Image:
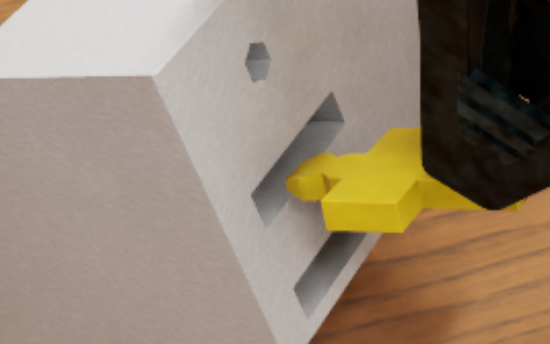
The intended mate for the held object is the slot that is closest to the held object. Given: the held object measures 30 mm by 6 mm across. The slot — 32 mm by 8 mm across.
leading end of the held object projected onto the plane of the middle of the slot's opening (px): x=281, y=176
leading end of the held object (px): x=295, y=176
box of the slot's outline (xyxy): [250, 90, 345, 229]
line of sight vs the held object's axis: 61°
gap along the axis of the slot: 3.1 mm
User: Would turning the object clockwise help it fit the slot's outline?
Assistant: No.
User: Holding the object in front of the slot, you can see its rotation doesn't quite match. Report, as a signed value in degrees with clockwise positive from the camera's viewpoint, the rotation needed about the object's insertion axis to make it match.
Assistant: -12 degrees
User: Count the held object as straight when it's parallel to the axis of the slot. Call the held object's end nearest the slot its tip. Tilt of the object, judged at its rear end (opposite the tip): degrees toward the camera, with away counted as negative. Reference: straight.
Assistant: -6°
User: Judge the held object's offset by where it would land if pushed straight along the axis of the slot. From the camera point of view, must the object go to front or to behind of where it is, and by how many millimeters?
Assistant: To behind, 5.7 mm
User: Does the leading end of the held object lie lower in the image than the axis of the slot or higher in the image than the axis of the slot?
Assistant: lower
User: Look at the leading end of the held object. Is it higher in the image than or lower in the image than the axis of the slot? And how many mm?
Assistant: 3.4 mm lower
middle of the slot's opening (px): x=299, y=157
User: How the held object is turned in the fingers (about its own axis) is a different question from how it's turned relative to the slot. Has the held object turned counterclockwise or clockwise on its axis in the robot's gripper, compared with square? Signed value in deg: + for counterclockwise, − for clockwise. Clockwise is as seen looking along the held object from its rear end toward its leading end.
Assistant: -7
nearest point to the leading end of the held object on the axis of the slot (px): x=313, y=158
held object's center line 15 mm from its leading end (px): x=368, y=177
